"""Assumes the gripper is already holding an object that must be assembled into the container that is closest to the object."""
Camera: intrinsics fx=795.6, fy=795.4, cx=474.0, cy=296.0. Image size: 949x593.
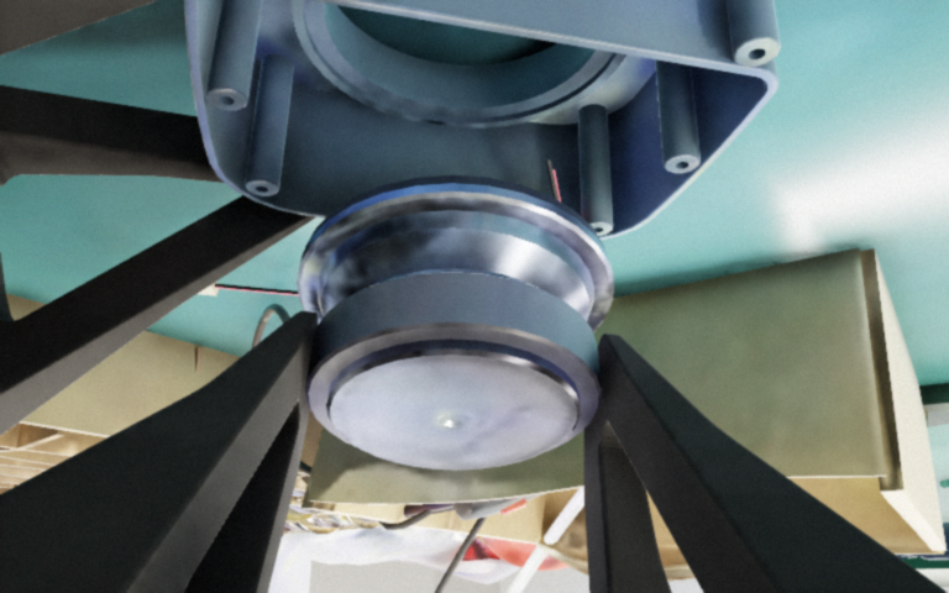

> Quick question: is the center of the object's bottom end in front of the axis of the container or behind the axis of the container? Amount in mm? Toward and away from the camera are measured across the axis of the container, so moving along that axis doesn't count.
Behind, 18.1 mm
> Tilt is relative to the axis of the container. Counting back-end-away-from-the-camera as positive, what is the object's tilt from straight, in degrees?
-14 degrees
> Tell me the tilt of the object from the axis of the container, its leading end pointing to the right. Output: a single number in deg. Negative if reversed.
0
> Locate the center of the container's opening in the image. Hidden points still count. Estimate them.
(461, 150)
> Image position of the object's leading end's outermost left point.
(303, 279)
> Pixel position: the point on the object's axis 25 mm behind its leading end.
(453, 413)
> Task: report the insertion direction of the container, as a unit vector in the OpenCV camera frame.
[0.02, -0.93, 0.37]
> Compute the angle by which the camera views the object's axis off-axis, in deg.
53°
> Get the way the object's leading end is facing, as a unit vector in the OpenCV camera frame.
[0.00, -0.81, 0.59]
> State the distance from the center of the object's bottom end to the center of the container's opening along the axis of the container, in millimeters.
15.1 mm
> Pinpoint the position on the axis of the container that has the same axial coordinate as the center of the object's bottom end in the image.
(458, 237)
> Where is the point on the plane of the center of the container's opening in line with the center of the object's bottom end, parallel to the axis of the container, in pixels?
(458, 205)
